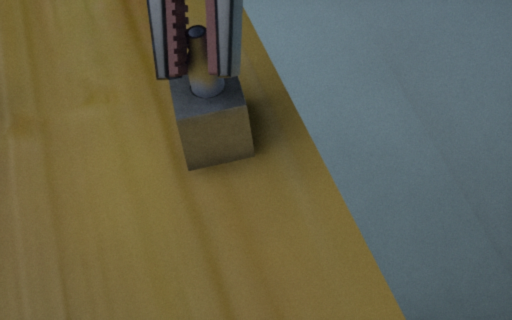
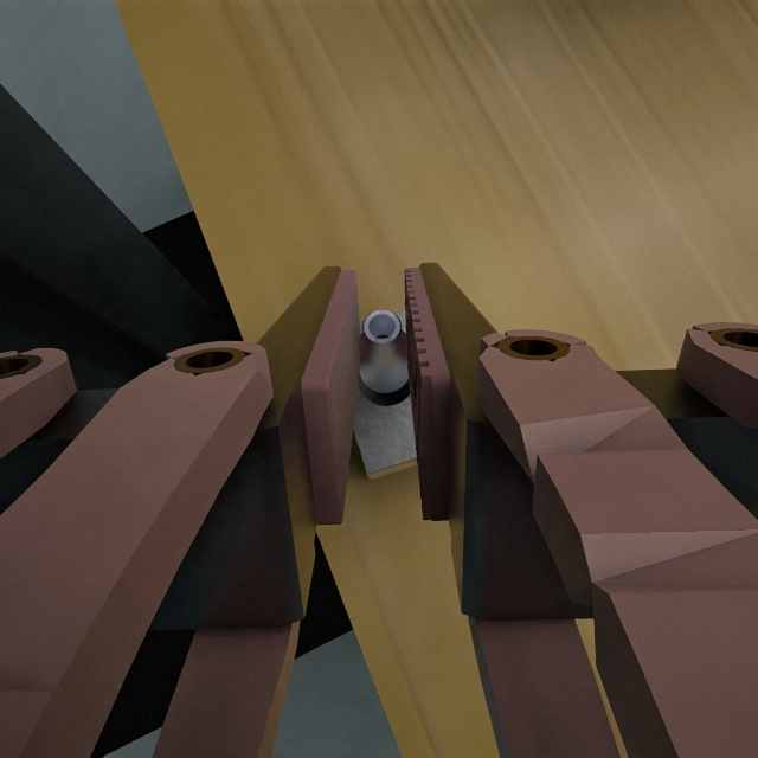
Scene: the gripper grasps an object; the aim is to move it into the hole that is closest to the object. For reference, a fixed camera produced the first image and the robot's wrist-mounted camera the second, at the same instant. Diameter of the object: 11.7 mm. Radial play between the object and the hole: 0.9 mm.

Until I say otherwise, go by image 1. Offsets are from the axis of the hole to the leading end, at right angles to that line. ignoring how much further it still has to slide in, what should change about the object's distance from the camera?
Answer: make it farther
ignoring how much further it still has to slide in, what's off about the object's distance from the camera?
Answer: it's too close
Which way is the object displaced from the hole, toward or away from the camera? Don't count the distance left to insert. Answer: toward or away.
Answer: toward
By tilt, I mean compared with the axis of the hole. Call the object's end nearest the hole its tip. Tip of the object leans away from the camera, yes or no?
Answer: Yes
